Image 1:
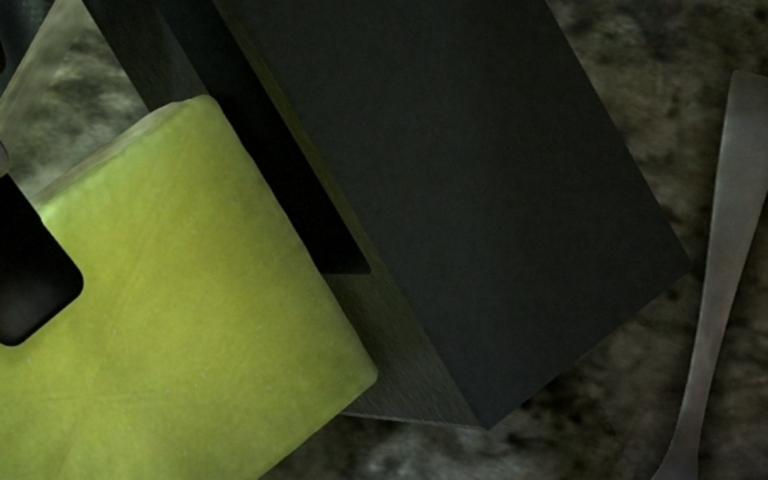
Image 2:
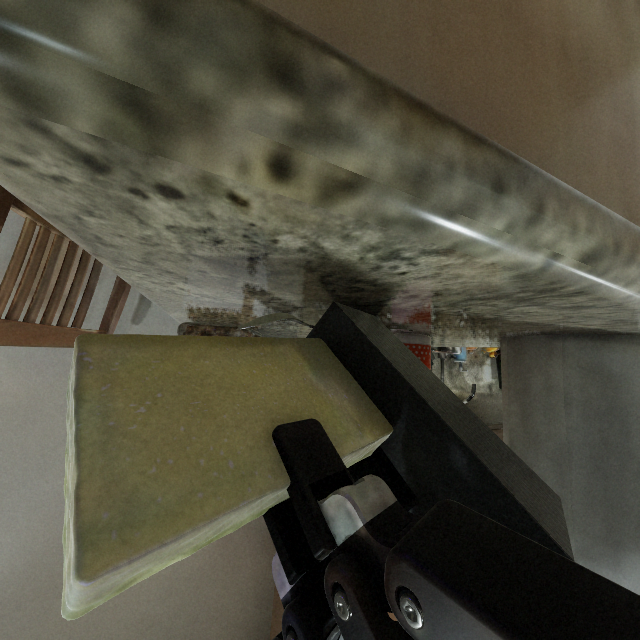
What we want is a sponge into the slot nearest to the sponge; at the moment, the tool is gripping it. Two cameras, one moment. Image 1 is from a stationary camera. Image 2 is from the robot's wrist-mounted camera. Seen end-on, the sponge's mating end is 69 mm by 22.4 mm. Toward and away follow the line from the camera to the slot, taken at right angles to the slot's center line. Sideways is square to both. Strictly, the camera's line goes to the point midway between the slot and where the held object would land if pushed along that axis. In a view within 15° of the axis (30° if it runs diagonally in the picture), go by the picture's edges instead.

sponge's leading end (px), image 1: (276, 237)
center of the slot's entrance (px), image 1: (253, 120)
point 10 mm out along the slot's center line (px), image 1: (214, 147)
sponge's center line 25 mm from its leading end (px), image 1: (187, 305)
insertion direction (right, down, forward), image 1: [0.74, -0.55, 0.38]
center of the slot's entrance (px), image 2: (355, 446)
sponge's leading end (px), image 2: (344, 390)
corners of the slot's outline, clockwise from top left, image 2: (333, 380), (420, 502), (383, 529), (309, 407)
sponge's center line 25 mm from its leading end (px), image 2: (314, 396)
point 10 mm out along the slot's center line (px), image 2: (345, 450)
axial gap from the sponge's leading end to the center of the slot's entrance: 2 mm
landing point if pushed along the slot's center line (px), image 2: (346, 390)
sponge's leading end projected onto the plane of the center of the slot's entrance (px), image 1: (284, 231)
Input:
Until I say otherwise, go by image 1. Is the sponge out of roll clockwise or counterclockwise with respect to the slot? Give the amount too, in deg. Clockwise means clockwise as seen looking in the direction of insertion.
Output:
1° counterclockwise
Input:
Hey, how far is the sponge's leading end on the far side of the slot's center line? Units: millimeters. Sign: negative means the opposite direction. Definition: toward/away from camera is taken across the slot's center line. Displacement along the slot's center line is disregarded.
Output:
22
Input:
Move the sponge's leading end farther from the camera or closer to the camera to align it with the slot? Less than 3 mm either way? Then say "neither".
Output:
closer
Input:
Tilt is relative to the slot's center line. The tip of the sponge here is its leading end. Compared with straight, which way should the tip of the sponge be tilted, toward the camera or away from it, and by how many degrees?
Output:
Toward the camera, 6°
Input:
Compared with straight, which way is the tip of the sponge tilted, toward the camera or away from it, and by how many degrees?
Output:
Away from the camera, 6°
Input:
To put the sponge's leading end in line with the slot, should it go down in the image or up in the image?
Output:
up
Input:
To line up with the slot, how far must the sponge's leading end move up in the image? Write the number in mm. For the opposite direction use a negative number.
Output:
22
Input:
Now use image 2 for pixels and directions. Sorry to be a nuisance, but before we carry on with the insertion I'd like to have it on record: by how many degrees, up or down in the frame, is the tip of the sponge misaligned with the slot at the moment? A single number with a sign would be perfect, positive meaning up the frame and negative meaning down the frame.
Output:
+3°
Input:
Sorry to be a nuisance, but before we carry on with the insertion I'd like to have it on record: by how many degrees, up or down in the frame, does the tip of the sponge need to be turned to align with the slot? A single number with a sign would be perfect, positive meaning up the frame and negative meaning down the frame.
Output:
-3°
